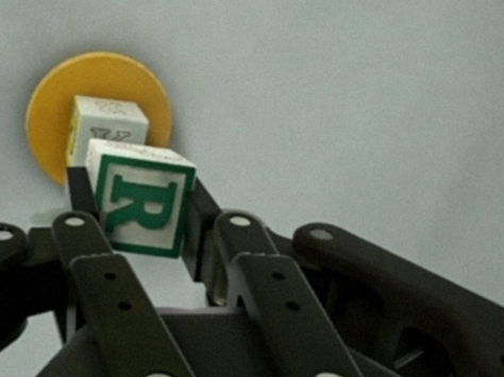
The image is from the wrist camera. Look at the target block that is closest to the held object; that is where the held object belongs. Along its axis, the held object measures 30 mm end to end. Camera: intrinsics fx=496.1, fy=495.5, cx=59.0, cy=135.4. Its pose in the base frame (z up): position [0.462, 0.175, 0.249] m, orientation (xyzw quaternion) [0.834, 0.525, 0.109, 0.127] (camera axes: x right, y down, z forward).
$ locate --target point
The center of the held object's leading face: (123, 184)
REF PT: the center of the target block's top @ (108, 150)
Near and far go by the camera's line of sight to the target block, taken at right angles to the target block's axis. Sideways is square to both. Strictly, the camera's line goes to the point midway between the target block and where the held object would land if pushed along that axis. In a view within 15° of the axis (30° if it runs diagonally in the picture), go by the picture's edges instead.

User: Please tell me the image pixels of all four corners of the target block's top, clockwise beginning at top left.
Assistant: (79, 112), (150, 121), (136, 186), (68, 178)
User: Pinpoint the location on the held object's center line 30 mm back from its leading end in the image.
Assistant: (140, 206)
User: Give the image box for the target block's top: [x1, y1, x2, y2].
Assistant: [68, 112, 150, 186]
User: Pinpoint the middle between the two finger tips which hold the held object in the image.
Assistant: (125, 194)
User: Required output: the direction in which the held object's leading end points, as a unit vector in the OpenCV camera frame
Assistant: [-0.04, -0.13, 0.99]
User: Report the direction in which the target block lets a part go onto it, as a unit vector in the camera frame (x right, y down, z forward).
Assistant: [-0.05, -0.33, 0.94]
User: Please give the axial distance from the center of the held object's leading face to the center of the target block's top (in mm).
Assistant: 35.5 mm
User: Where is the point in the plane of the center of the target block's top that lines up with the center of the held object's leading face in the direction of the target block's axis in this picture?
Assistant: (109, 149)
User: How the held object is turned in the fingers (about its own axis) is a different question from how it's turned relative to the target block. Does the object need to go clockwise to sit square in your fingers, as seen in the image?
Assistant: No
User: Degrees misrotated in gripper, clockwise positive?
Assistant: +8°
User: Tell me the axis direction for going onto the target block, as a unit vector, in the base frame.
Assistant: [0.00, 0.00, -1.00]
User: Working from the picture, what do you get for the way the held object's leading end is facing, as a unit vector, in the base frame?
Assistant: [0.18, -0.08, -0.98]
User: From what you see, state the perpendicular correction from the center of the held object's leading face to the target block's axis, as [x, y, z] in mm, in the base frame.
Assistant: [0.1, -0.4, 0.0]
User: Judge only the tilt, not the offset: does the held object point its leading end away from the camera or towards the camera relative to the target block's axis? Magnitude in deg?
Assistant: Away, 11°
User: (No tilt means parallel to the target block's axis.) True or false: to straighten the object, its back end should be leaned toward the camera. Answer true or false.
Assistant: false
